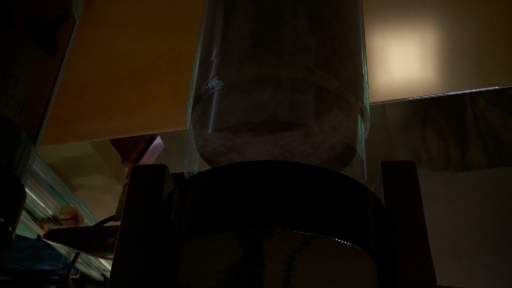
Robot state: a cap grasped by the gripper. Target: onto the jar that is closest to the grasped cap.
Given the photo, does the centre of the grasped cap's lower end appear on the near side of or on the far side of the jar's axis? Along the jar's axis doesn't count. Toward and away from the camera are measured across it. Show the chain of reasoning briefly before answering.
Leading end at (273, 222), jar at (275, 145)
Gap along the axis ≈ 20.4 mm
Pushed straight on, it lands at (277, 139)
Its miss has a component of 5.5 px to the near side
Scale that way ≈ 2.65 px/mm
Offset = 5.5 / 2.65 = 2.1 mm
Answer: near side
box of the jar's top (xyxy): [194, 91, 358, 188]
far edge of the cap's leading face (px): (271, 268)
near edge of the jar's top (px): (278, 91)
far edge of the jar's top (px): (273, 188)
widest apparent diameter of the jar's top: 165 px
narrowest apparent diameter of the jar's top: 97 px
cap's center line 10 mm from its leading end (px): (271, 268)
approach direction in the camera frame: [0.06, -0.81, 0.58]
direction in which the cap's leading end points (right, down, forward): [0.05, -0.81, 0.59]
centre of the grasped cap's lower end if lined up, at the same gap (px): (272, 226)
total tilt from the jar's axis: 1°
